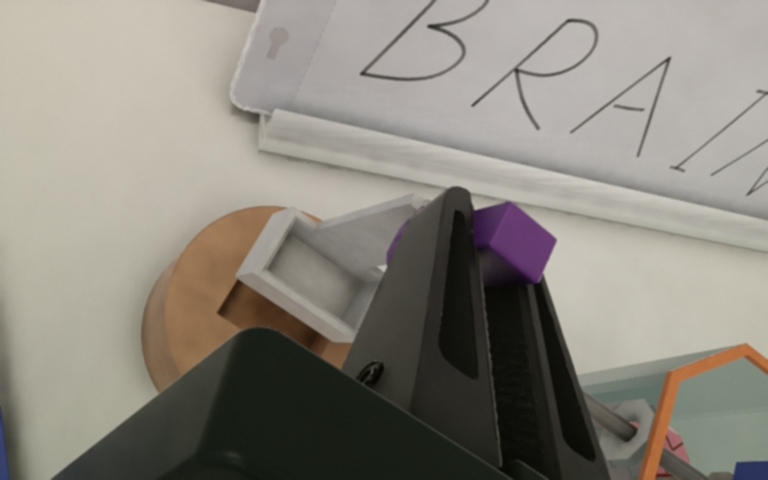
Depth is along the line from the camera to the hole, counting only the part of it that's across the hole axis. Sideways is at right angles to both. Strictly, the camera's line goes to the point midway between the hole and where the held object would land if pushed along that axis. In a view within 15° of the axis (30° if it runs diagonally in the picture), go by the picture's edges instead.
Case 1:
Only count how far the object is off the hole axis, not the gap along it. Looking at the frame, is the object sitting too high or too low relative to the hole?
Too high

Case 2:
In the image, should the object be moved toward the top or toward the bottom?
Bottom

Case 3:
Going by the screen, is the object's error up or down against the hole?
The error is up on the screen.

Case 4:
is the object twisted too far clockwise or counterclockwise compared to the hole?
counterclockwise

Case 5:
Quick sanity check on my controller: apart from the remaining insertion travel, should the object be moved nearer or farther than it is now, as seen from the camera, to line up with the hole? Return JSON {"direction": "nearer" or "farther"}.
{"direction": "farther"}

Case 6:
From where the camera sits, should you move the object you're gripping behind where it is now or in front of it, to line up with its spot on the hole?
Behind

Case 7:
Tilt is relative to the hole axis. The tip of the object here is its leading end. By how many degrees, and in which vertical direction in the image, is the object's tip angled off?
9° up

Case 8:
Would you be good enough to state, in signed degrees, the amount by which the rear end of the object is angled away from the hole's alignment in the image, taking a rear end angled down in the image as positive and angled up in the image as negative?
+9°

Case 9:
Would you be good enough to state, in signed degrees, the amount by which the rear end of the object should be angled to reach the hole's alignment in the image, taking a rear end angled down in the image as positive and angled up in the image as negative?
-9°
